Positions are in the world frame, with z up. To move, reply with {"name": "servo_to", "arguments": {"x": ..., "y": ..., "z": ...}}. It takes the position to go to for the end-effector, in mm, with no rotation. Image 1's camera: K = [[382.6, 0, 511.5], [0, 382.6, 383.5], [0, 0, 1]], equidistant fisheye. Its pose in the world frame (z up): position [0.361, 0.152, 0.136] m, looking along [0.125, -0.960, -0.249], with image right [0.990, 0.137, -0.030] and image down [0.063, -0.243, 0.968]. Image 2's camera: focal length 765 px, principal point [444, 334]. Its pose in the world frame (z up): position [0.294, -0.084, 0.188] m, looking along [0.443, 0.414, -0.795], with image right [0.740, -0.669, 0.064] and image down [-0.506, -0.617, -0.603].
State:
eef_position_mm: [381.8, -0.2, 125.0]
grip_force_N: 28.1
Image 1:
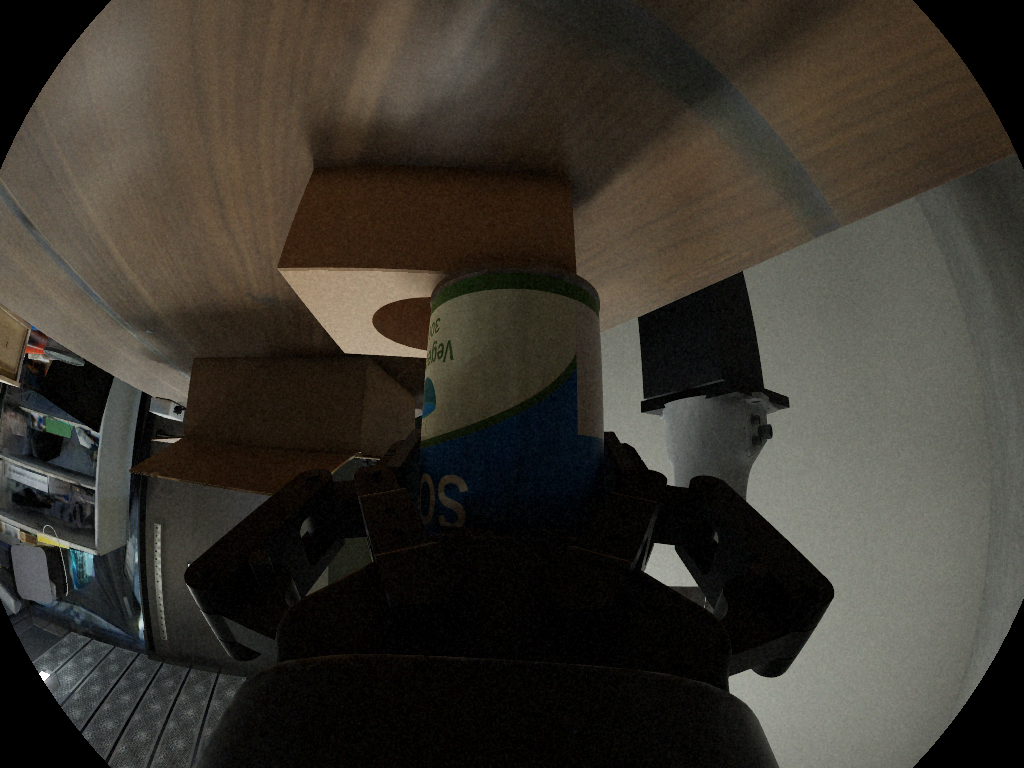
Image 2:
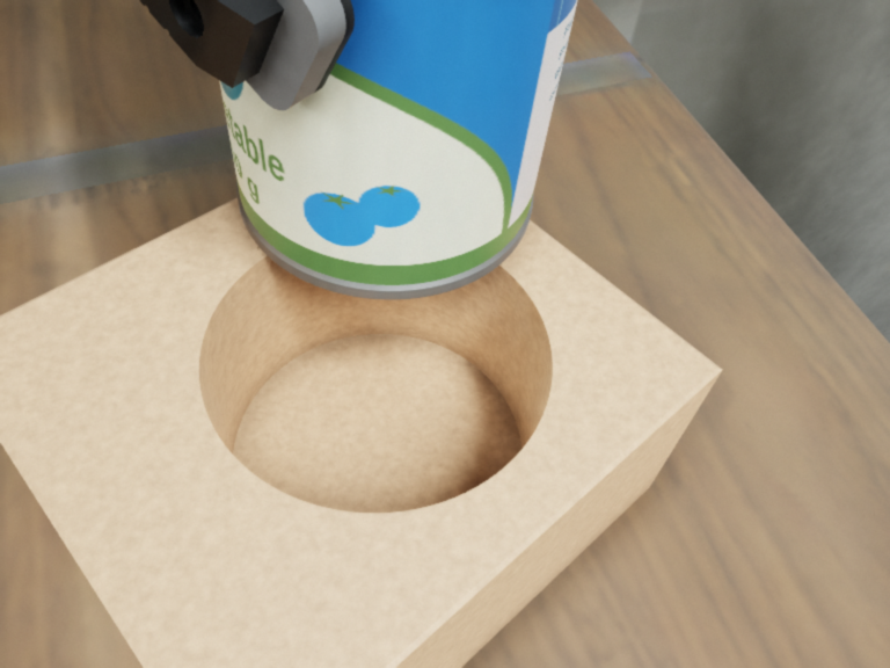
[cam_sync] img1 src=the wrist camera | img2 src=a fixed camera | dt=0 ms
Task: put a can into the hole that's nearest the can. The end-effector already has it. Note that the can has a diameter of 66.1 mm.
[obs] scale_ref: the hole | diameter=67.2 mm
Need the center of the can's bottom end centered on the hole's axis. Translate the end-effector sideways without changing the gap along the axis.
{"name": "servo_to", "arguments": {"x": 352.2, "y": -33.6, "z": 125.0}}
